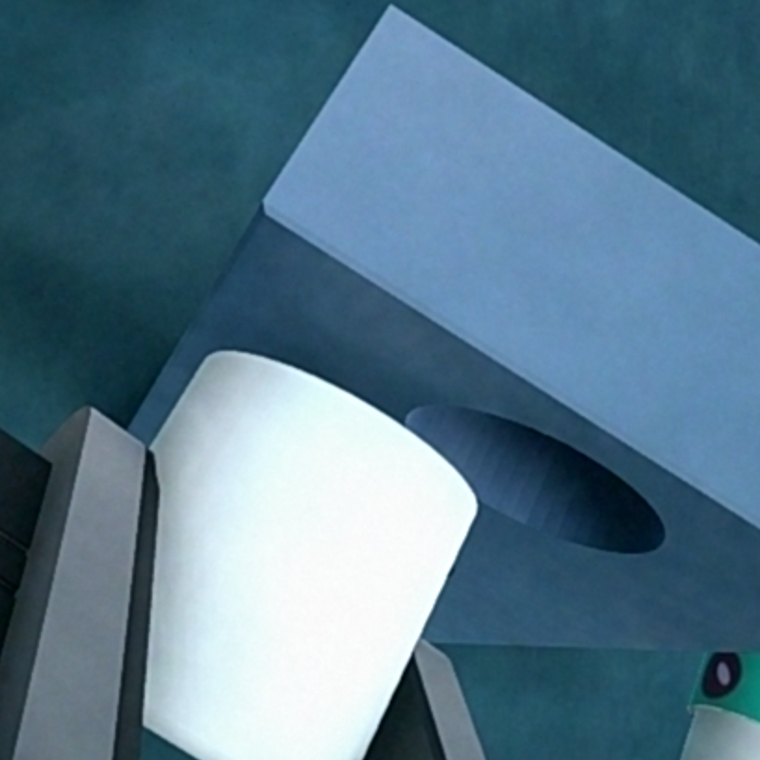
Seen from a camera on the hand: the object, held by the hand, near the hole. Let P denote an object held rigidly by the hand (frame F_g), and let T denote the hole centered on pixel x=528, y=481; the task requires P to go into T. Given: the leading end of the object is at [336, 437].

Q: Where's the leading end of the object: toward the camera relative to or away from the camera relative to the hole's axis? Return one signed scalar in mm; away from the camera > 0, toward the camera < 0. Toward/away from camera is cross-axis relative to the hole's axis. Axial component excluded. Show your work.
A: Leading end at [336, 437], hole at [528, 481]
Gap along the axis ≈ 9.2 mm
Pushed straight in, it lands at [386, 345]
Its miss has a component of 56.5 px toward the camera
Scale that way ≈ 3.88 px/mm
Offset = 56.5 / 3.88 = 14.6 mm
So: -14.6
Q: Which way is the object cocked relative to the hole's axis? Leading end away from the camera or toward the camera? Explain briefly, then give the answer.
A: Leading end at [336, 437]
20 mm back along its center line: [210, 671]
If it were straight, that would be at [210, 671]
The difference has a component of 0.9 px away from the camera
At about 1.6 px/mm, that's 0.9 / 1.6 = 0.6 mm
Its rear end leans asin(0.6 / 20) = 2° that way, so its leading end points toward the camera
So: Toward
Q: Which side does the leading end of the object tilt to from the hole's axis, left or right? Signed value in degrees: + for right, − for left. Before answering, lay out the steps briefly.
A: Leading end at [336, 437]
20 mm back along its center line: [210, 671]
If it were straight, that would be at [210, 671]
The difference has a component of 1.5 px left
At about 13.59 px/mm, that's 1.5 / 13.59 = 0.1 mm
Its rear end leans asin(0.1 / 20) = 0° that way
So: 0
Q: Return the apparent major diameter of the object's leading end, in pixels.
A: 311 px
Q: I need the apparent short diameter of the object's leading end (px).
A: 80 px
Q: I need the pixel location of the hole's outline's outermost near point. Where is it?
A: [561, 441]
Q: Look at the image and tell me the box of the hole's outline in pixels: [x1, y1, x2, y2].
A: [405, 405, 665, 553]
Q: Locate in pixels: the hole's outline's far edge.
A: [503, 513]
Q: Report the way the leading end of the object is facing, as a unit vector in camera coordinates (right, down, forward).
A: [0.47, -0.78, 0.41]
